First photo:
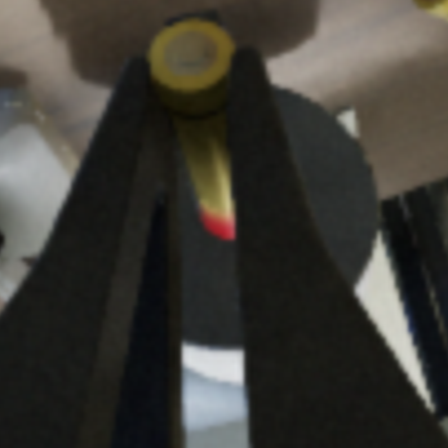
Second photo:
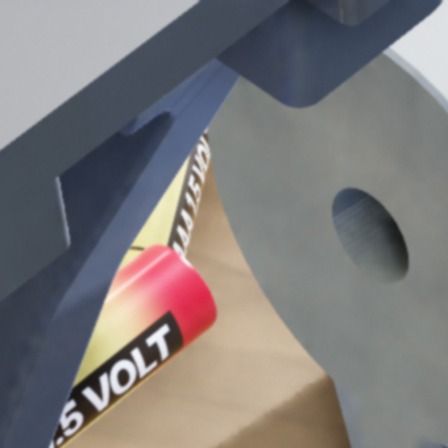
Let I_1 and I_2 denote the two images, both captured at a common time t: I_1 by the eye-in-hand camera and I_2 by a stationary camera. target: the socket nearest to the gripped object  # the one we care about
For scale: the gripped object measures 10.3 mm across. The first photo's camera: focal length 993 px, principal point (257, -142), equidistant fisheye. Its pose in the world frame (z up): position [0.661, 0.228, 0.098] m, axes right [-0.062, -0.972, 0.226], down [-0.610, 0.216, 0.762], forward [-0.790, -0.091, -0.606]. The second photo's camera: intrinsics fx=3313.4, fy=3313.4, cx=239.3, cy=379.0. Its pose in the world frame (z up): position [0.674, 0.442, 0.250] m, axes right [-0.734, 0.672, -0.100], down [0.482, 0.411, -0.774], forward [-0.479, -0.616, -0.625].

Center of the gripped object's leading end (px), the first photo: (233, 210)
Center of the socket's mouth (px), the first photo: (233, 209)
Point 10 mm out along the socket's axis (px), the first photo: (228, 192)
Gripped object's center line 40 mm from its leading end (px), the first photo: (195, 69)
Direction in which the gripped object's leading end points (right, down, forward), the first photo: [0.10, 0.71, 0.70]
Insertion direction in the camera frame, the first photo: [0.06, 0.61, 0.79]
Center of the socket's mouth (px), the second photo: (370, 236)
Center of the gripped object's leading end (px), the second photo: (184, 283)
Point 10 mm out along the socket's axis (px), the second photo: (301, 281)
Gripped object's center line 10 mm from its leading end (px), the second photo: (111, 341)
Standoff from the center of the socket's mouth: 24.8 mm
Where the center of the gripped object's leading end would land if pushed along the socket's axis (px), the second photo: (361, 171)
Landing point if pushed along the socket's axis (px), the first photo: (245, 251)
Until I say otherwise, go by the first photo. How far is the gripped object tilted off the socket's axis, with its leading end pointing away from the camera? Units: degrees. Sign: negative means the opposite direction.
-8
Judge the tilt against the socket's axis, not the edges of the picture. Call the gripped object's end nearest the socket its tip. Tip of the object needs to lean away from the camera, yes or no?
Yes
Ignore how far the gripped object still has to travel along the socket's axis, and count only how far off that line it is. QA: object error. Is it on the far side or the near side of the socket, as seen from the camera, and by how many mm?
Near side, 8.2 mm
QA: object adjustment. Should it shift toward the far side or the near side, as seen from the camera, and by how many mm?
Far side, 8.2 mm
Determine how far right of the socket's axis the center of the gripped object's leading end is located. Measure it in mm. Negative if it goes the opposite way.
0.1
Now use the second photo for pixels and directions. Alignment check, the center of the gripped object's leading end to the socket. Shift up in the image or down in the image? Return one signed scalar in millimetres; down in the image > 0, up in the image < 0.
6.2
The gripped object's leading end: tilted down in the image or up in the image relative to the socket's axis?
Up
